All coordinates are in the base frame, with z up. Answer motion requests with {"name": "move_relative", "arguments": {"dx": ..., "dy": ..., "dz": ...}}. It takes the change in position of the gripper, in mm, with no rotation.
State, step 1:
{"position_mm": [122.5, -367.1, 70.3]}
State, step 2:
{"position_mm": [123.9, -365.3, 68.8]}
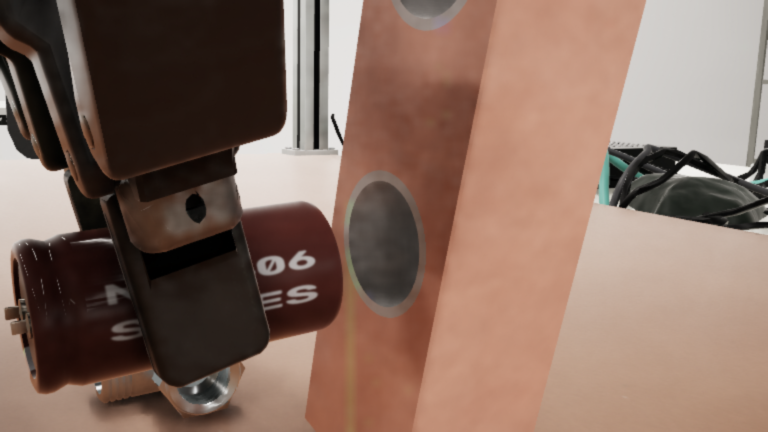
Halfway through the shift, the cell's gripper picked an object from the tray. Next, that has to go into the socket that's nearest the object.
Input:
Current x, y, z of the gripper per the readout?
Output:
[123.9, -365.3, 68.8]

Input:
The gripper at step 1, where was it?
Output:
[122.5, -367.1, 70.3]
